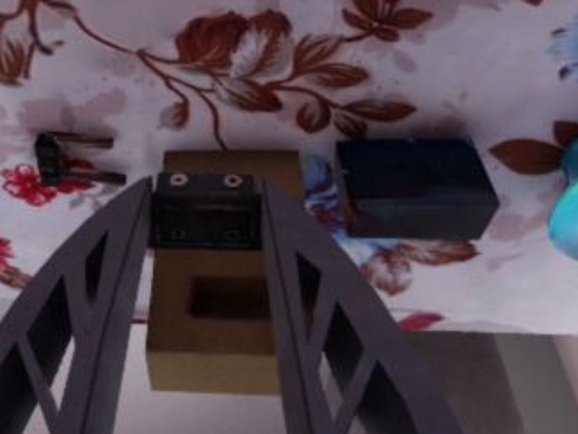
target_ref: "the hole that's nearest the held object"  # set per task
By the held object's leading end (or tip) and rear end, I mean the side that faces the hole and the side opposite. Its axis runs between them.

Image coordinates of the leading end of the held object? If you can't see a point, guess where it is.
[205, 235]
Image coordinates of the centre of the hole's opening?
[234, 297]
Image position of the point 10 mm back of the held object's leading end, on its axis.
[205, 201]
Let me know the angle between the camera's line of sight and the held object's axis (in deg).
47.6
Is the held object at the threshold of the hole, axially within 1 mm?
no
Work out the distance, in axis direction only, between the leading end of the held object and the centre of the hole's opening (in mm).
36
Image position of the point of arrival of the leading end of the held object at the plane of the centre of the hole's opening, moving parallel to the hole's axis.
[207, 312]
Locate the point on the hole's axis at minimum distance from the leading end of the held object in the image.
[236, 219]
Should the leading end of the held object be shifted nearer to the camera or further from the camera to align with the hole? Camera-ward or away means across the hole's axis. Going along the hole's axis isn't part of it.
further
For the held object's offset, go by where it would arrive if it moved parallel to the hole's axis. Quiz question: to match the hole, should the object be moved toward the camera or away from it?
Away from it
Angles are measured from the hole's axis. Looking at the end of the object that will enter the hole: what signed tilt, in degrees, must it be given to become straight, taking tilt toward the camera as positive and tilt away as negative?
-15.2°
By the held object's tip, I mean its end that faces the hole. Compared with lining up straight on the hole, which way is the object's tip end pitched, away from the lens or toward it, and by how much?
Toward the lens, 15.2°
